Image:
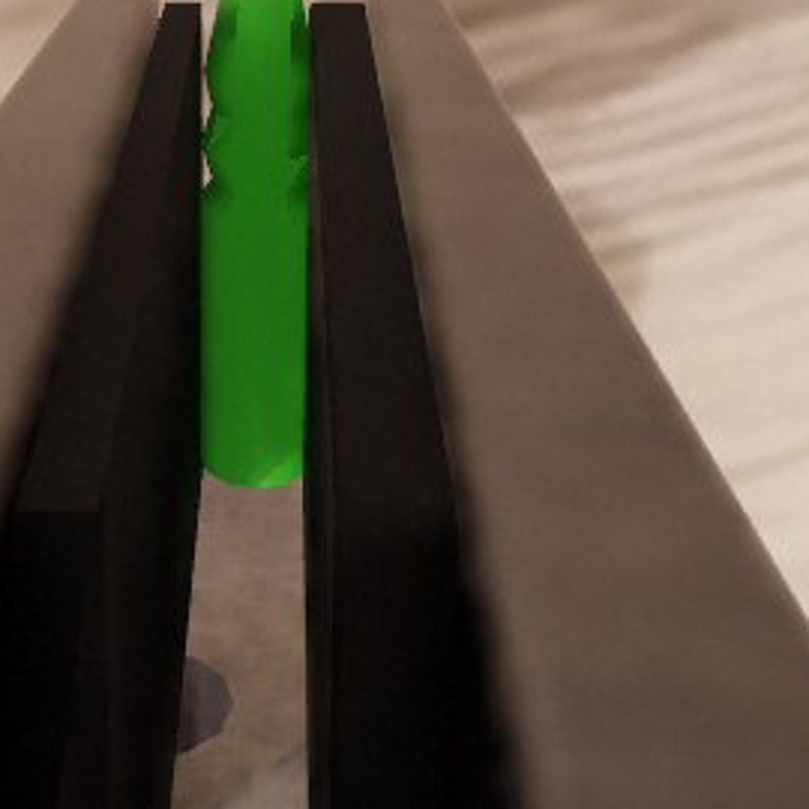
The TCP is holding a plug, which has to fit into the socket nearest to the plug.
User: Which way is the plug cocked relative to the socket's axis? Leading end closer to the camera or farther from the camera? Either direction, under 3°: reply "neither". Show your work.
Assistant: If it were straight, the plug would be seen about 61° from end-on
It's seen about 60° from end-on
Its tail end leans 61 - 60 = 1° closer to the camera, so its leading end points farther from the camera
So: neither
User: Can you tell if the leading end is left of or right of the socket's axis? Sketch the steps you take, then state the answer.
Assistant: Leading end at (258, 457), socket at (149, 702)
Gap along the axis ≈ 11.5 mm
Pushed straight in, it lands at (256, 633)
Its miss has a component of 107.1 px right
Scale that way ≈ 17.59 px/mm
Offset = 107.1 / 17.59 = 6.1 mm
So: right
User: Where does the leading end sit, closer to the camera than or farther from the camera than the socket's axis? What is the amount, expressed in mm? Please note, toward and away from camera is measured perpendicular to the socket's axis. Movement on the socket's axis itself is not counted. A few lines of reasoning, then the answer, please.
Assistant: Leading end at (258, 457), socket at (149, 702)
Gap along the axis ≈ 11.5 mm
Pushed straight in, it lands at (256, 633)
Its miss has a component of 67.1 px farther from the camera
Scale that way ≈ 11.0 px/mm
Offset = 67.1 / 11.0 = 6.1 mm
So: farther, 6.1 mm
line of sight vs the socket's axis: 53°
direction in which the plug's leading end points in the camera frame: [-0.01, 0.96, 0.28]
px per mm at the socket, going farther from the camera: 11.8
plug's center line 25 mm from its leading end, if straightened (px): (263, 32)
